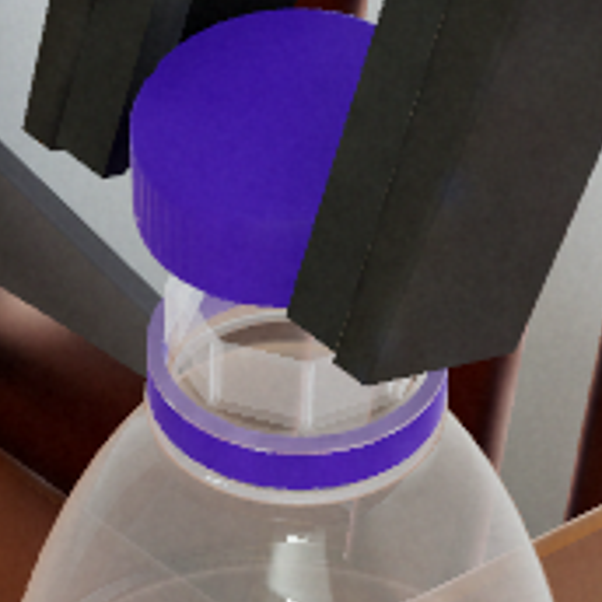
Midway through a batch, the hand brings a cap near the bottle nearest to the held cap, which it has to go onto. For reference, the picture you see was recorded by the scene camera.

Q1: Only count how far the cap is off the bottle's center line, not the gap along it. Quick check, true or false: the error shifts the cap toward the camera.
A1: False
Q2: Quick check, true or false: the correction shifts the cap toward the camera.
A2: True
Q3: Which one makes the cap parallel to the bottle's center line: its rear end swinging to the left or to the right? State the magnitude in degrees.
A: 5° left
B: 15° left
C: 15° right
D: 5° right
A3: D
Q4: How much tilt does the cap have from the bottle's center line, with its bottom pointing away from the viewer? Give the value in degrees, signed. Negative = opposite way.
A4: +3
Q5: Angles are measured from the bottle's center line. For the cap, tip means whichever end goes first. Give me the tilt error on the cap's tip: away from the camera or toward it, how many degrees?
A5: Away from the camera, 3°
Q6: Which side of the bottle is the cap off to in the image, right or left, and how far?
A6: Left, 1 mm
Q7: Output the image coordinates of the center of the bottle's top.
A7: (299, 280)
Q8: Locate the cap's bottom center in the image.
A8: (293, 195)
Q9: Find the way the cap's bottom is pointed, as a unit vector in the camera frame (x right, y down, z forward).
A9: [0.13, 0.68, 0.72]
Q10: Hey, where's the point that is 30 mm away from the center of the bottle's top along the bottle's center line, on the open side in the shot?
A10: (306, 53)
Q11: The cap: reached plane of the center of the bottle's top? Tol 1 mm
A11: no
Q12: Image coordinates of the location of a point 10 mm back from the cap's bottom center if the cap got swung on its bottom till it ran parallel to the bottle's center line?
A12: (295, 119)
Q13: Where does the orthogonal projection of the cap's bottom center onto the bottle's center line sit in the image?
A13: (301, 216)
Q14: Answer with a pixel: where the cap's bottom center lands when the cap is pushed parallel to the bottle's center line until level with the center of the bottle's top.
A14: (291, 259)
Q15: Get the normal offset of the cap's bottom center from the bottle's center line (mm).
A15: 3
